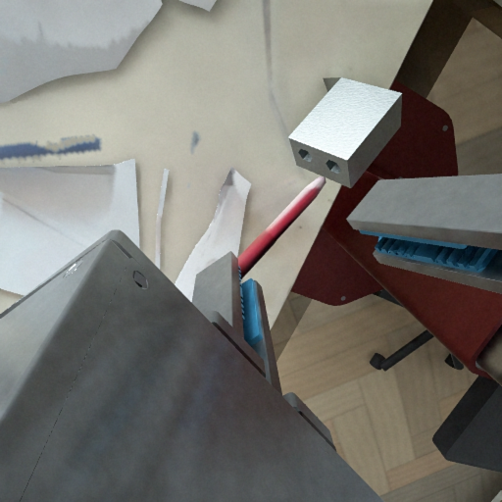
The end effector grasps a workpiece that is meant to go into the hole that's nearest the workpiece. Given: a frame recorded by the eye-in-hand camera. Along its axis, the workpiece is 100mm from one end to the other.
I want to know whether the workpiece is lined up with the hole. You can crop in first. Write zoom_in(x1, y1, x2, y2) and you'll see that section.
zoom_in(270, 140, 370, 240)
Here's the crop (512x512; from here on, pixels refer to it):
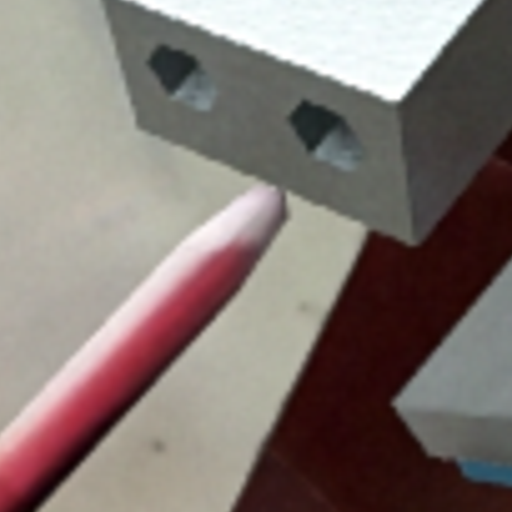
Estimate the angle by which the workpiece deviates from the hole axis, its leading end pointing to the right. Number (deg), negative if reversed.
3
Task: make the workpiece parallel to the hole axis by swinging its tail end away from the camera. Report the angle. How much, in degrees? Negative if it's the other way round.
5
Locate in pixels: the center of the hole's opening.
(326, 135)
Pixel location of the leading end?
(284, 189)
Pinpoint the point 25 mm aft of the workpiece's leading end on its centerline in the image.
(149, 334)
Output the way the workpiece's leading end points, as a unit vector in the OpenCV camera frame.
[0.65, -0.69, 0.31]
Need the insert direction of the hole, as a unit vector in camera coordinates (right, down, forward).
[0.62, -0.75, 0.23]
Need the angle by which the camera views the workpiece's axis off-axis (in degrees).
57°
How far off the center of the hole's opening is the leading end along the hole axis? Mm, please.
8.8 mm
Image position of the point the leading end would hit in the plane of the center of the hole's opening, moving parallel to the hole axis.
(328, 136)
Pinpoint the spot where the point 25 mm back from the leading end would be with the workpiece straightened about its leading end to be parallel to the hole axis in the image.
(153, 348)
